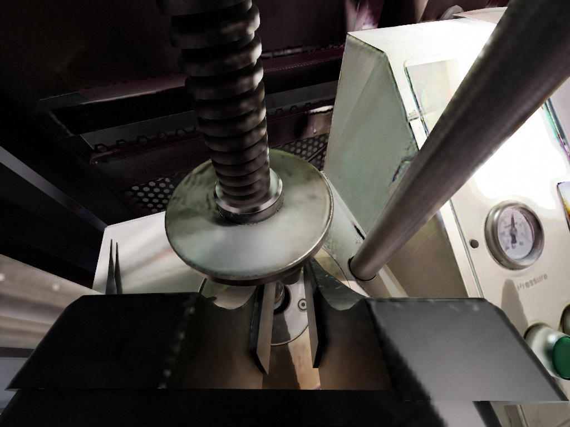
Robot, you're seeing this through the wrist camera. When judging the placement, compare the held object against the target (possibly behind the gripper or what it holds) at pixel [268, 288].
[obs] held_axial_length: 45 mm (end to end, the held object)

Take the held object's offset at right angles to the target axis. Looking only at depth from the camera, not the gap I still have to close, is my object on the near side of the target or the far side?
It's on the far side.
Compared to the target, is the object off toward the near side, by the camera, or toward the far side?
Toward the far side, 5.2 mm.
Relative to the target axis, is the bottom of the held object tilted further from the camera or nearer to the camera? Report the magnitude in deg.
Hard to tell from this view: somewhere between 36.0° nearer and 3.0° nearer. A closer look or another angle would help.
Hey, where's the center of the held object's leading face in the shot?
x=288, y=273
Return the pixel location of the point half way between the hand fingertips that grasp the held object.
x=288, y=251
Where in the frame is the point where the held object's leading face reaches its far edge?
x=287, y=263
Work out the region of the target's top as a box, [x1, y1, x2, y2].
[252, 273, 283, 305]
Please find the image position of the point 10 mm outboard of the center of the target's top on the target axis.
x=266, y=284
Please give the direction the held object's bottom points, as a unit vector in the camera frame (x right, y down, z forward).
[0.02, 0.69, 0.72]
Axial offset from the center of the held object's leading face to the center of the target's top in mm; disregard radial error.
11.0 mm
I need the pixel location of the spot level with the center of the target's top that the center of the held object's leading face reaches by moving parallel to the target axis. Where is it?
x=288, y=278
